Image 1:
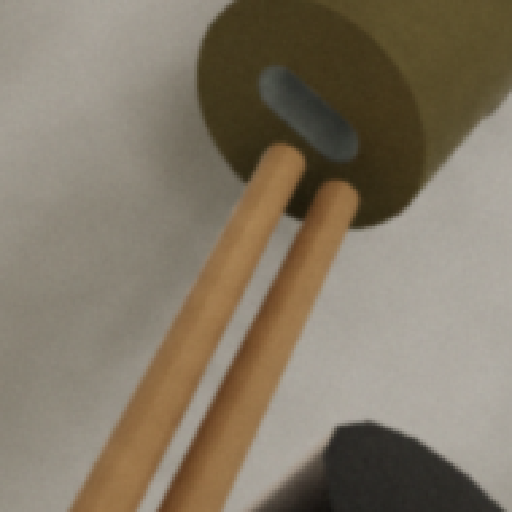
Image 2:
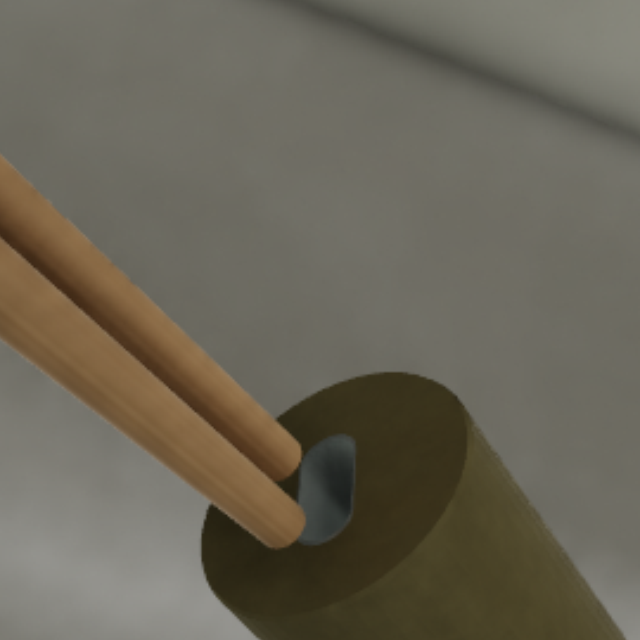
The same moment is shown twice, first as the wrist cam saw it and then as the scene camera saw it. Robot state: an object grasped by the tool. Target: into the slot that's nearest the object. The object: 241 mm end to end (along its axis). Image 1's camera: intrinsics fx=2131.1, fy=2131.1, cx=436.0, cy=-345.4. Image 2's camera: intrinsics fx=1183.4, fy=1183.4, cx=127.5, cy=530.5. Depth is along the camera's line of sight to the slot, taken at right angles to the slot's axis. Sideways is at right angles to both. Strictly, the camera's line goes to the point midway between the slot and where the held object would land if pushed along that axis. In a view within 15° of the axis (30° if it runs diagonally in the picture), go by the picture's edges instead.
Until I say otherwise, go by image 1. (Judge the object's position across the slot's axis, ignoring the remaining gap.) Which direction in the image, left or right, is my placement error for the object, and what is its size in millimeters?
Right, 5.2 mm
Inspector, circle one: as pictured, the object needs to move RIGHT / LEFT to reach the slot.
Left
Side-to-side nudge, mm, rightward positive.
-5.2 mm
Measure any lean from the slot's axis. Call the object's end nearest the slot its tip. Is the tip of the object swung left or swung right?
It's swung left.
